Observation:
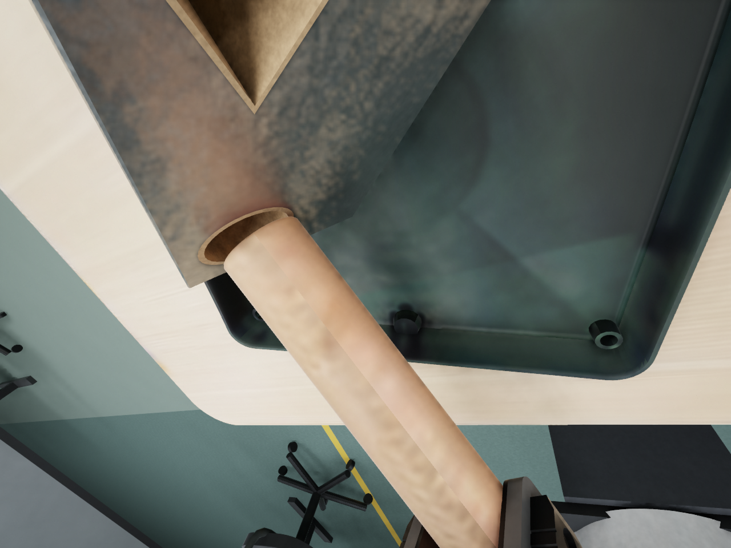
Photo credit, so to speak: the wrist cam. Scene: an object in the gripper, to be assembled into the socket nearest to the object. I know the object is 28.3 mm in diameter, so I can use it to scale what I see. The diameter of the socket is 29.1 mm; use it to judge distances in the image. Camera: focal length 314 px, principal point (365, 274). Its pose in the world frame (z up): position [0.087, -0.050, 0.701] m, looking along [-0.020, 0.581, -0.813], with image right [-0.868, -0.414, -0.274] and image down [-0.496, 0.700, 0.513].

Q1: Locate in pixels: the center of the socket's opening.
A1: (249, 237)

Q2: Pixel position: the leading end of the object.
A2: (260, 241)

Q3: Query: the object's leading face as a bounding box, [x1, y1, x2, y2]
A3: [221, 214, 296, 268]

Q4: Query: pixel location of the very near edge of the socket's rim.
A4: (238, 221)

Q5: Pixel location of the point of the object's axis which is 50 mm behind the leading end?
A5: (353, 361)

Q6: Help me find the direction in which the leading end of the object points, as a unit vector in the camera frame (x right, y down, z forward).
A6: [-0.61, -0.79, -0.01]

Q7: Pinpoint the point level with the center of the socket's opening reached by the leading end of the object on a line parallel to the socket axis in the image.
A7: (256, 233)

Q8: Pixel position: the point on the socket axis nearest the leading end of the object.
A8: (254, 245)

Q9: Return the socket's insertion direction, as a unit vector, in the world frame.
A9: [0.88, -0.31, -0.37]

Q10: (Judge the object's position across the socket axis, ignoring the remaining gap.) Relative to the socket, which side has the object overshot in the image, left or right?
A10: Right

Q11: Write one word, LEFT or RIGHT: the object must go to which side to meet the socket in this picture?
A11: LEFT

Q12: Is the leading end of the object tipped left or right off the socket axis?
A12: Left

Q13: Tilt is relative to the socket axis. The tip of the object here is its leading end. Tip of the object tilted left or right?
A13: Left

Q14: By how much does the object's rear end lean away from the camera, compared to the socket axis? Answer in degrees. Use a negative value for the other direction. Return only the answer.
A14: 5

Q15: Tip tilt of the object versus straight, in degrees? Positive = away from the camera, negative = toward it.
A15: -5°

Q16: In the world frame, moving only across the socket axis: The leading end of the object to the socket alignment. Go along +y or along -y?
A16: +y

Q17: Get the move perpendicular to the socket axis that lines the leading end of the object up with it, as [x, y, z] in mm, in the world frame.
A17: [1.2, 1.7, 1.5]
